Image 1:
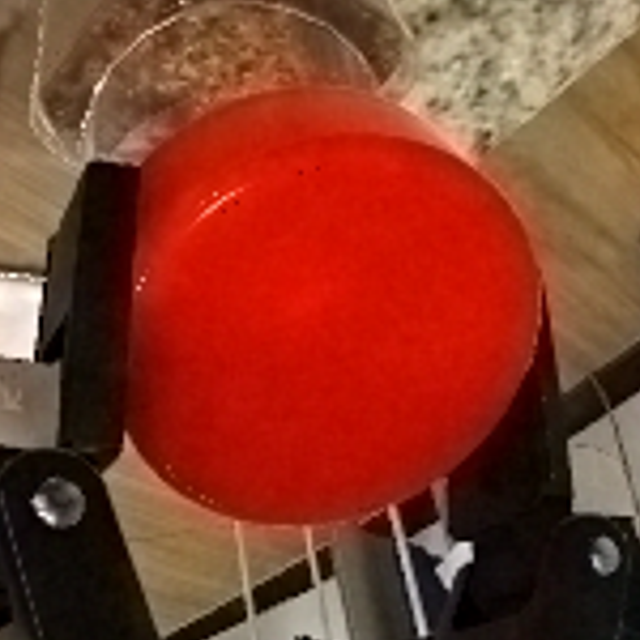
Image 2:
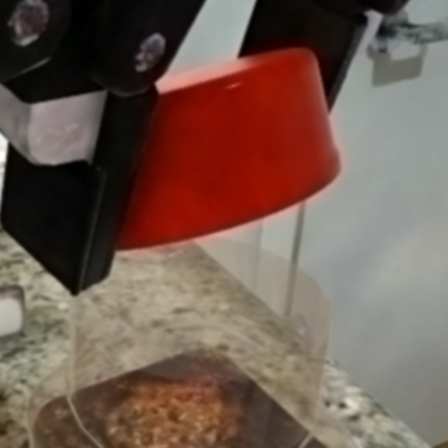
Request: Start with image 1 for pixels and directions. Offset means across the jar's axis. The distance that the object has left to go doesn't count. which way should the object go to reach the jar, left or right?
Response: left
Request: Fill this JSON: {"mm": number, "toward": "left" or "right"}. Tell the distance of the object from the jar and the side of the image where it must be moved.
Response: {"mm": 5, "toward": "left"}
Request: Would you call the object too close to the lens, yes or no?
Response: Yes
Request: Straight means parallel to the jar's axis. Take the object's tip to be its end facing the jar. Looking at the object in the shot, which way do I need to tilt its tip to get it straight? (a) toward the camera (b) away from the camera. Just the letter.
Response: a
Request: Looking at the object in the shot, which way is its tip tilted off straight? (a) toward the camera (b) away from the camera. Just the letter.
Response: b
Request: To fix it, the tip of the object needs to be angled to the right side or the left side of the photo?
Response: It needs to be angled to the right side.
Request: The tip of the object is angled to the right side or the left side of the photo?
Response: It is angled to the left side.
